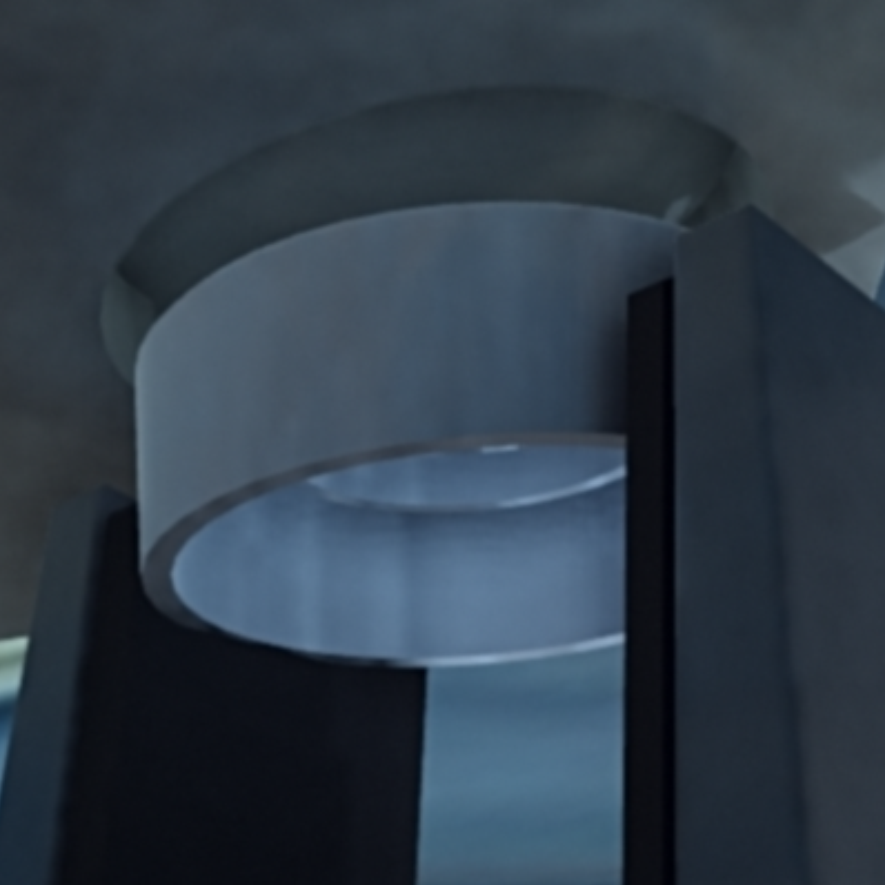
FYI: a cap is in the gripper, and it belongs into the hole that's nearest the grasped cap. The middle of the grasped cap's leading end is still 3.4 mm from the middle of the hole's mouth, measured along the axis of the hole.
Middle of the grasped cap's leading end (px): [465, 346]
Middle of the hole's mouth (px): [442, 287]
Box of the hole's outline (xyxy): [100, 86, 773, 449]
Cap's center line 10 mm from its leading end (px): [480, 525]
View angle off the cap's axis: 66 degrees
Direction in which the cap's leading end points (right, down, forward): [-0.09, -0.92, 0.38]
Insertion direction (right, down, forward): [-0.19, -0.87, 0.45]
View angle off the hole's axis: 60 degrees
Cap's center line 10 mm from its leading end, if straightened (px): [500, 516]
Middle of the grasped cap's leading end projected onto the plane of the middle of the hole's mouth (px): [454, 291]
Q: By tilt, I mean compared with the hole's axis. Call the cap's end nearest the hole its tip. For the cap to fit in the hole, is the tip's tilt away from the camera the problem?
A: No
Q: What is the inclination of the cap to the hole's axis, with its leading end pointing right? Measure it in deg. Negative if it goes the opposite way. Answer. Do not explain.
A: 6
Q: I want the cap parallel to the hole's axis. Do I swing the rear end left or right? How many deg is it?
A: Right, 6 degrees
